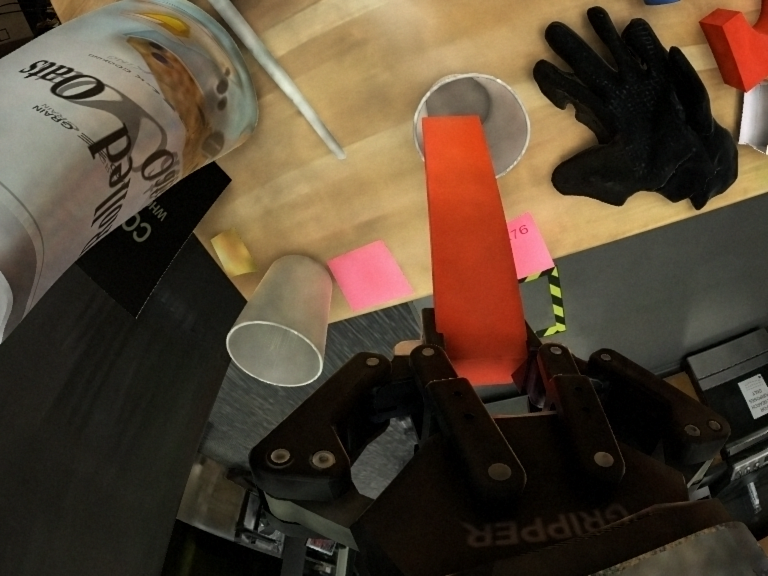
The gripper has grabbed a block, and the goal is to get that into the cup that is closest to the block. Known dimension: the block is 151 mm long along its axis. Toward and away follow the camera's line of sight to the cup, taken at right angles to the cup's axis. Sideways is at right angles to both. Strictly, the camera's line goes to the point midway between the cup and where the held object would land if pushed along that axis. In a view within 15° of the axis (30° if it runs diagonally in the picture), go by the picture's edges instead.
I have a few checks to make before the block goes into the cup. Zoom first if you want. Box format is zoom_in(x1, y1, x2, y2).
zoom_in(300, 0, 640, 340)
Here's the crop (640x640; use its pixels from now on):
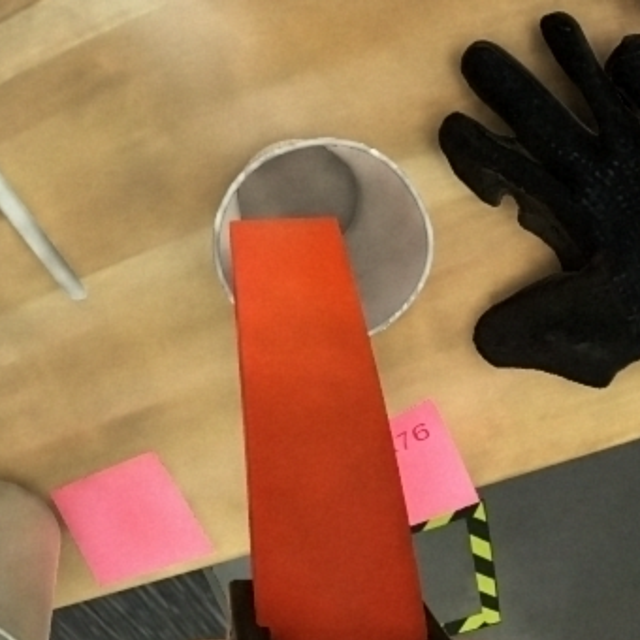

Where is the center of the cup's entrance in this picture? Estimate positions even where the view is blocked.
[325, 248]

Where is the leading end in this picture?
[283, 261]

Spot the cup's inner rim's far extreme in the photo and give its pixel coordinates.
[360, 337]

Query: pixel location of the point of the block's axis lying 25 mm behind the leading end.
[291, 308]

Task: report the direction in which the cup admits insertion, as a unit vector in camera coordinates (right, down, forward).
[0.07, -0.64, 0.76]

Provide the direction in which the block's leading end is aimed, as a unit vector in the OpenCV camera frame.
[0.02, -0.87, 0.50]

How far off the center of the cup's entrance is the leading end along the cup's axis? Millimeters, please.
8 mm

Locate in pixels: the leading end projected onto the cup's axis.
[329, 254]

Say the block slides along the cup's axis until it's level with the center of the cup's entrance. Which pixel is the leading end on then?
[281, 254]

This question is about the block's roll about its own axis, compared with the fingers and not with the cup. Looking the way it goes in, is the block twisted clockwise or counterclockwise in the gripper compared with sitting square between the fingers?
It's twisted counterclockwise in the gripper.

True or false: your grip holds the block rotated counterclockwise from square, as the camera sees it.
True

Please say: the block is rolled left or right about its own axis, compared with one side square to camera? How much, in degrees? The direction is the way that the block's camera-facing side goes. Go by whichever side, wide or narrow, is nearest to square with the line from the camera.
8° right

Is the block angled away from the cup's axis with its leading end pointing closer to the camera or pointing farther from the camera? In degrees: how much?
19° closer

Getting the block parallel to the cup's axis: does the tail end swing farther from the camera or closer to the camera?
closer

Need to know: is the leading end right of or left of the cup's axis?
left

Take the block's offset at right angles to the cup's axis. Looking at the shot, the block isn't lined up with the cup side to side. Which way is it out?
Left
